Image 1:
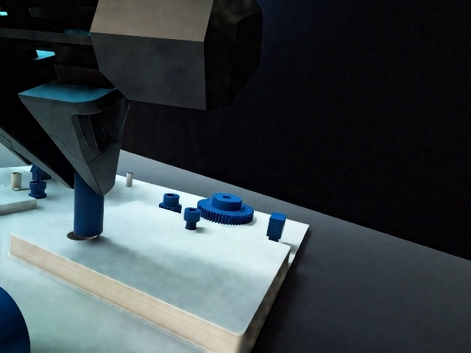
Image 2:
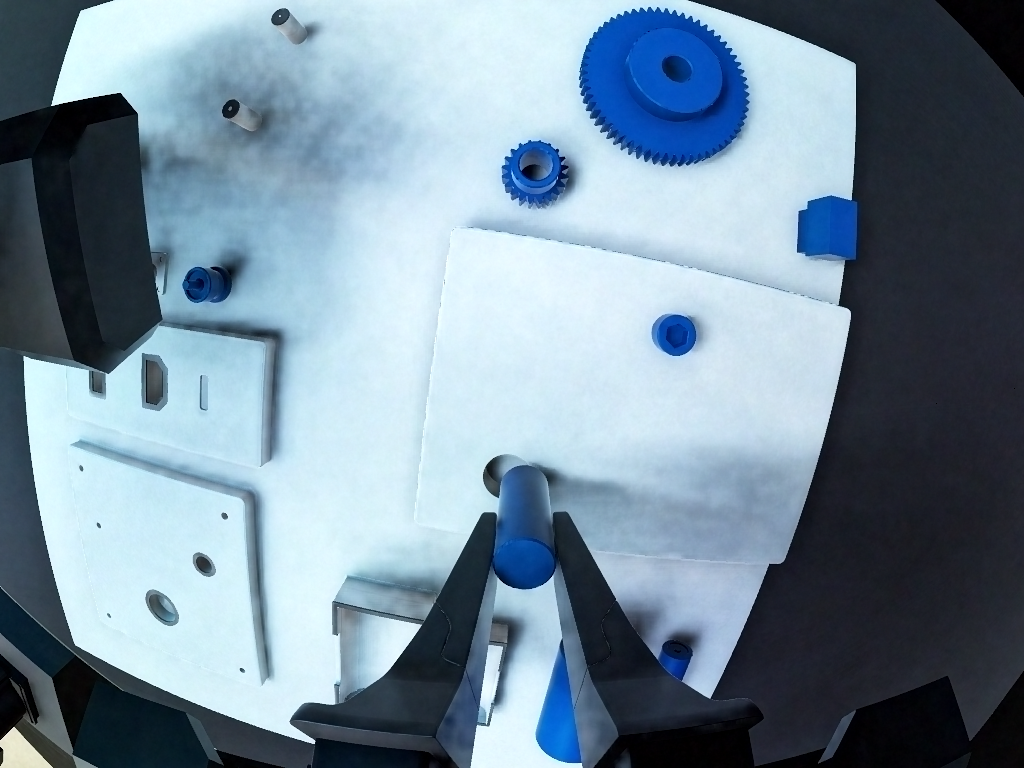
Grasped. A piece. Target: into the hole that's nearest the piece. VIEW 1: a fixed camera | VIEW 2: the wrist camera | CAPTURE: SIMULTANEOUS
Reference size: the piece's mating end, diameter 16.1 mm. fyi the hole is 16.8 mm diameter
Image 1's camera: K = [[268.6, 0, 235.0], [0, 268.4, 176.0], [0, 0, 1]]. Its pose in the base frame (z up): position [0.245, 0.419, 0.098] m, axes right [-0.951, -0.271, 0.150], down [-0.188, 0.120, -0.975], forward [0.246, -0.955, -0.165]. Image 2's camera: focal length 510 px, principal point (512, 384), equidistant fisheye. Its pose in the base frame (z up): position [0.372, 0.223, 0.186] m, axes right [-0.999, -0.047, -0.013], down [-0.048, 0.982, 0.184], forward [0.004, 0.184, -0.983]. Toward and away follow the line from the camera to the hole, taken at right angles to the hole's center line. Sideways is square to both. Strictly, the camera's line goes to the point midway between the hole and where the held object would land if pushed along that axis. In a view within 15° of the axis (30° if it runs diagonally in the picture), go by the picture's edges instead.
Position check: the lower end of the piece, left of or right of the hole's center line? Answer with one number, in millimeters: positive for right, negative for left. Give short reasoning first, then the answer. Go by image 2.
Leading end at (524, 486), hole at (507, 477)
Gap along the axis ≈ 3.7 mm
Pushed straight in, it lands at (524, 482)
Its miss has a component of 16.7 px right
Scale that way ≈ 2.89 px/mm
Offset = 16.7 / 2.89 = 5.8 mm
Final answer: 5.8

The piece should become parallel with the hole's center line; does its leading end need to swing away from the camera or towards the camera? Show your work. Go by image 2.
Leading end at (524, 486)
30 mm back along its center line: (524, 528)
If it were straight, that would be at (525, 525)
The difference has a component of 3.4 px away from the camera
At about 3.1 px/mm, that's 3.4 / 3.1 = 1.1 mm
Its tail end leans asin(1.1 / 30) = 2° that way, so its leading end points towards the camera
Final answer: away

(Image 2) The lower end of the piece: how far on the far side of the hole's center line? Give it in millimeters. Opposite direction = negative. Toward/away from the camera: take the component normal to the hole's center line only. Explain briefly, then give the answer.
Image 2: leading end at (524, 486), hole at (507, 477)
Image 1: leading end at (88, 232), hole at (82, 234)
Let g be the gap along the axis, d the offset away from image 2's camera, and s the offset to the right in image 2
s ≈ 5.8 mm
In image 2 it looks 2.7 mm out along the axis: 0.36 g + 0.93 d - 0.04 s = 2.7
In image 1 it looks 1.4 mm out along the axis: 0.92 g - 0.29 d - 0.26 s = 1.4
Solving: g = 3.7 mm, d = 1.7 mm
Final answer: 1.7
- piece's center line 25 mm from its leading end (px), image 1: (89, 193)
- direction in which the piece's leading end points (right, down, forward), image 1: [-0.14, 0.97, 0.20]
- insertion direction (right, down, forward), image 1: [-0.15, 0.97, 0.16]
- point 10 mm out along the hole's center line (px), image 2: (506, 488)
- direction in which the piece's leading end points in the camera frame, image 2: [0.02, -0.22, 0.98]
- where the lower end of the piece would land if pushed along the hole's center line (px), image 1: (88, 237)

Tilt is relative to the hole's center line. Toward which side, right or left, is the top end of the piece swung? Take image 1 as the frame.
left

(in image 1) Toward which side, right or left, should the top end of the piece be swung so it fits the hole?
right
